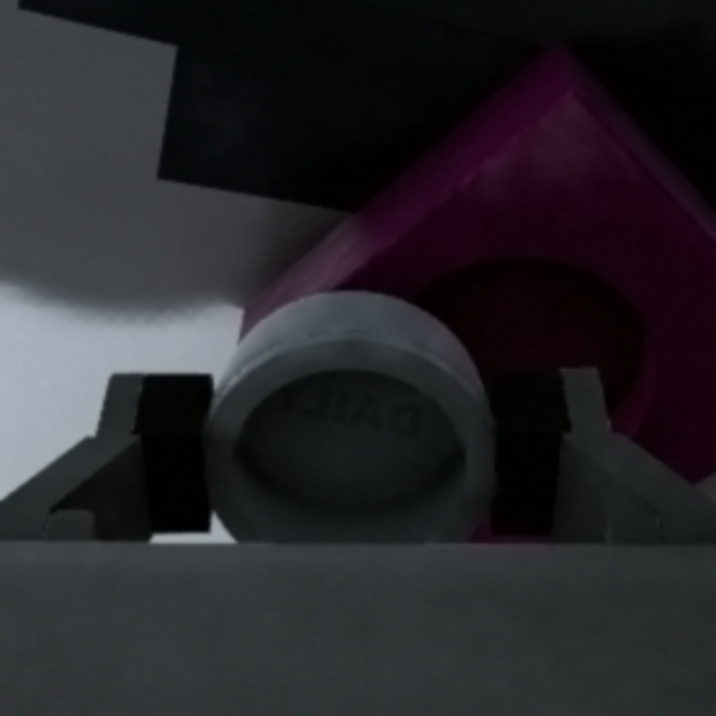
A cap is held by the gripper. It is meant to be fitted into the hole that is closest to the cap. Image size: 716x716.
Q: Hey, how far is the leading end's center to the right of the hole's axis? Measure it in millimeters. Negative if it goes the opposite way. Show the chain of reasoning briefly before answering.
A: Leading end at (349, 402), hole at (511, 382)
Gap along the axis ≈ 14.9 mm
Pushed straight in, it lands at (352, 352)
Its miss has a component of 158.4 px left
Scale that way ≈ 6.54 px/mm
Offset = 158.4 / 6.54 = 24.2 mm
Answer: -24.2

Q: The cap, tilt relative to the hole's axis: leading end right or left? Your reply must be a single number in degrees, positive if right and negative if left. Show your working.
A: Leading end at (349, 402)
10 mm back along its center line: (348, 437)
If it were straight, that would be at (346, 438)
The difference has a component of 1.4 px right
At about 7.1 px/mm, that's 1.4 / 7.1 = 0.2 mm
Its tail end leans asin(0.2 / 10) = 1° that way, so its leading end points left
Answer: -1

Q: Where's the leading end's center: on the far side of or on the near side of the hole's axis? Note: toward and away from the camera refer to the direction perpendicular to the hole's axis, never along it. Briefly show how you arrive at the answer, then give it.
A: Leading end at (349, 402), hole at (511, 382)
Gap along the axis ≈ 14.9 mm
Pushed straight in, it lands at (352, 352)
Its miss has a component of 35.6 px to the near side
Scale that way ≈ 5.61 px/mm
Offset = 35.6 / 5.61 = 6.3 mm
Answer: Near side

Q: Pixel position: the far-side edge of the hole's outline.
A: (511, 495)

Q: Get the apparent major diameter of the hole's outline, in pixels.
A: 284 px

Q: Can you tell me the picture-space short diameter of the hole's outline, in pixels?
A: 237 px

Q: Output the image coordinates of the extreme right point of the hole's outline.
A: (655, 376)

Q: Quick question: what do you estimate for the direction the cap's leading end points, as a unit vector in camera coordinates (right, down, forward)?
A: [0.12, -0.53, 0.84]

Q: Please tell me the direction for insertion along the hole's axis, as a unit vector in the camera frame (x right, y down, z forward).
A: [0.13, -0.55, 0.83]

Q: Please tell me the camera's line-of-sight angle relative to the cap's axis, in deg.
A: 30°
